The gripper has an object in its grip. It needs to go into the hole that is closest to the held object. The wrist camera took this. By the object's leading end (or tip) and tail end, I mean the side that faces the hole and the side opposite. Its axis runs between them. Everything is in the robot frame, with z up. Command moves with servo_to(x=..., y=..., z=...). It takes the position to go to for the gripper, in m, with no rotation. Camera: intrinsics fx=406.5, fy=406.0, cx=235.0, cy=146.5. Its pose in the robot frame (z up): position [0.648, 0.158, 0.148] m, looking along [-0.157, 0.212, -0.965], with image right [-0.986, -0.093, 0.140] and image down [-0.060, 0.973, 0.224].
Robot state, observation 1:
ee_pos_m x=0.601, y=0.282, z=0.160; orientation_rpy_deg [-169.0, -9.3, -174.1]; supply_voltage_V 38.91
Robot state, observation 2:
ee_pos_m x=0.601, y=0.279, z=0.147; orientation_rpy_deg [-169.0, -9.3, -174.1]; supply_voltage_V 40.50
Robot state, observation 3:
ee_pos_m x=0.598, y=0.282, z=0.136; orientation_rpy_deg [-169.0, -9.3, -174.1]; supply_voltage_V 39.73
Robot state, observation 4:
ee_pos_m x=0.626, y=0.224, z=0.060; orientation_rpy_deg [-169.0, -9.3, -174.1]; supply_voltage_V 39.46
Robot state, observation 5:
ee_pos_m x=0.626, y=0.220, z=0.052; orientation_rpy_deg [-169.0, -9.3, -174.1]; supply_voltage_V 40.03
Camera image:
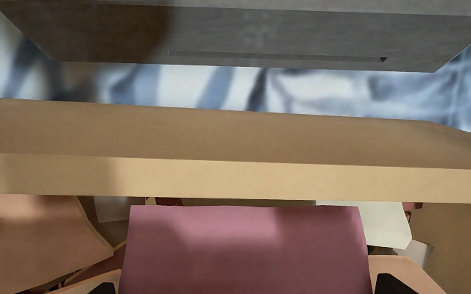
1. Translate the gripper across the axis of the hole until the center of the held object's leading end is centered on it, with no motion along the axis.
servo_to(x=0.617, y=0.218, z=0.055)
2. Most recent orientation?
[-169.0, -9.3, -174.1]
